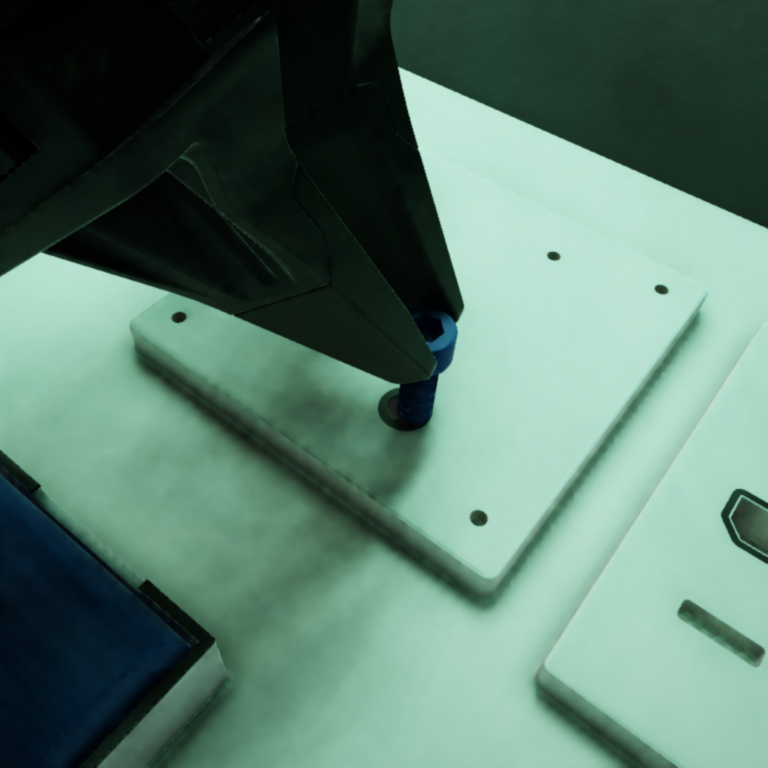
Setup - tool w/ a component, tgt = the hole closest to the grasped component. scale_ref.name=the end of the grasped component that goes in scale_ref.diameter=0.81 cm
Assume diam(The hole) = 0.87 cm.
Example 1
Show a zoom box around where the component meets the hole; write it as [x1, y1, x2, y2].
[330, 280, 470, 420]
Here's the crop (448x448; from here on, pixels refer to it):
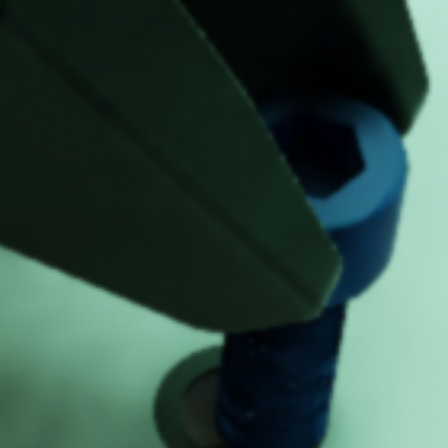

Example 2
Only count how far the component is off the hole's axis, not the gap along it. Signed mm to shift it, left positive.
2.2 mm

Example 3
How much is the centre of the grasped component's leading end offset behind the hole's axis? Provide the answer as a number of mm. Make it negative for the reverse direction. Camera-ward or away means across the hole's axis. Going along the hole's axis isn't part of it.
-1.2

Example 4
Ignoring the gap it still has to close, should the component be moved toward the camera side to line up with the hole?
No
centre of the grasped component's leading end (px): (270, 420)
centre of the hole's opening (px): (241, 411)
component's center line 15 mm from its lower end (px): (289, 288)
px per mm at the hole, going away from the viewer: 11.0
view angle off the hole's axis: 37 deg
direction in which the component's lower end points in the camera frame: [-0.05, 0.62, 0.78]
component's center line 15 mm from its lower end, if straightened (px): (286, 286)
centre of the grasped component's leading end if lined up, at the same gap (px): (242, 403)
